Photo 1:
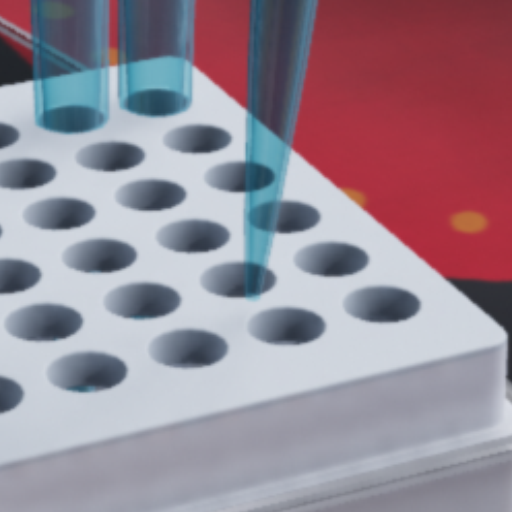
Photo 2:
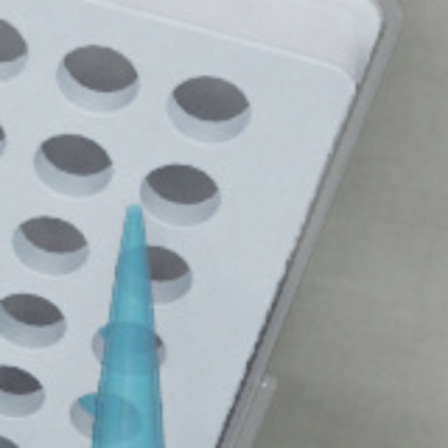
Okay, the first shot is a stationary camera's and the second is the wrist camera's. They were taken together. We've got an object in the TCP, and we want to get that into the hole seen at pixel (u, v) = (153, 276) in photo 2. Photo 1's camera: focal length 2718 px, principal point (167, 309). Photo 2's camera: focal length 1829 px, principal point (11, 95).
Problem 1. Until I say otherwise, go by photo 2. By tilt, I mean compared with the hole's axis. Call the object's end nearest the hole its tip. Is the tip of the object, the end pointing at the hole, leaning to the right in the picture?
No
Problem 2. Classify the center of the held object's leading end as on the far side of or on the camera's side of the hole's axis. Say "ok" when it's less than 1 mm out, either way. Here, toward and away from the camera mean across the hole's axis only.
Camera's side
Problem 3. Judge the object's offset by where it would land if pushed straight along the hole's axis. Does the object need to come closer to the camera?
No.
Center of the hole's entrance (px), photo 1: (186, 347)
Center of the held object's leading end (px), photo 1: (252, 297)
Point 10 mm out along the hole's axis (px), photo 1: (187, 254)
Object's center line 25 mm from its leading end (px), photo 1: (276, 71)
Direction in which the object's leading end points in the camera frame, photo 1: [-0.07, 0.83, 0.55]
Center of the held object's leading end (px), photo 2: (134, 209)
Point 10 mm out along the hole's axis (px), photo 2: (140, 345)
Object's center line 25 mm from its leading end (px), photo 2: (129, 394)
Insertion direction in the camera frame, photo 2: [0.18, -0.57, 0.80]
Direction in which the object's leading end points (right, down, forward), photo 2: [0.07, -0.57, 0.82]
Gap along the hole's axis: 2 mm
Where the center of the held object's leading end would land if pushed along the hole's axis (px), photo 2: (136, 199)
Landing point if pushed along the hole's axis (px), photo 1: (252, 311)
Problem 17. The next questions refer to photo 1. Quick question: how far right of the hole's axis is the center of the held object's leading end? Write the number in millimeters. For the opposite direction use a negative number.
6
